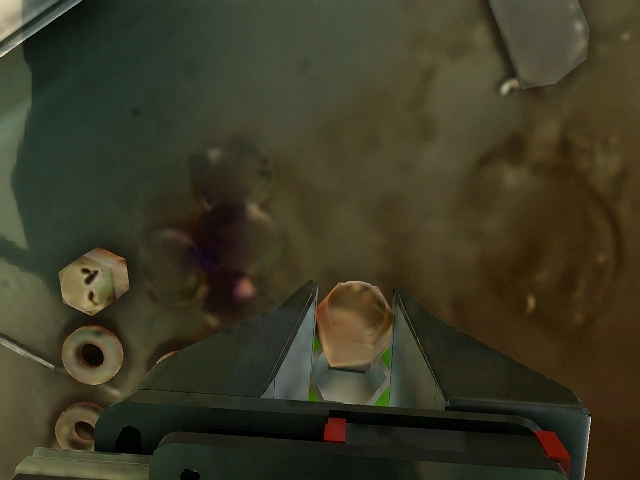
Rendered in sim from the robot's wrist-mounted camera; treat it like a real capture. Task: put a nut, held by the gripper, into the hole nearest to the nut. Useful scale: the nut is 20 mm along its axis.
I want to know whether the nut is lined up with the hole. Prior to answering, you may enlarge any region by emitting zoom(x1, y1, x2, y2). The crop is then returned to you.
zoom(240, 270, 450, 480)
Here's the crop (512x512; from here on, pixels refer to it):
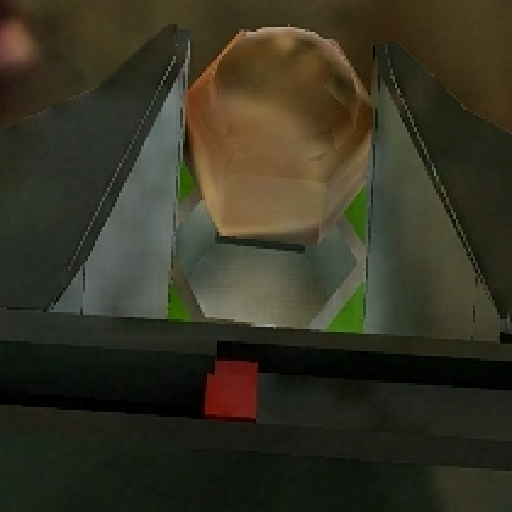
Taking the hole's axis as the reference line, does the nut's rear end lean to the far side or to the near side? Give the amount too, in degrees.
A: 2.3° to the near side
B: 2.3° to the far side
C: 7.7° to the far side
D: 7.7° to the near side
D
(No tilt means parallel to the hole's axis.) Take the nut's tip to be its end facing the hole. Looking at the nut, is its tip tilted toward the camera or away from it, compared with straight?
away
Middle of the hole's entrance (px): (261, 251)
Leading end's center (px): (274, 176)
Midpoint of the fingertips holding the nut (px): (277, 164)
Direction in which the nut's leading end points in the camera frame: [-0.02, 0.63, 0.78]
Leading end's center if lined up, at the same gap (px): (272, 174)
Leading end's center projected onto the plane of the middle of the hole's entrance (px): (264, 253)
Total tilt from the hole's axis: 7.7°
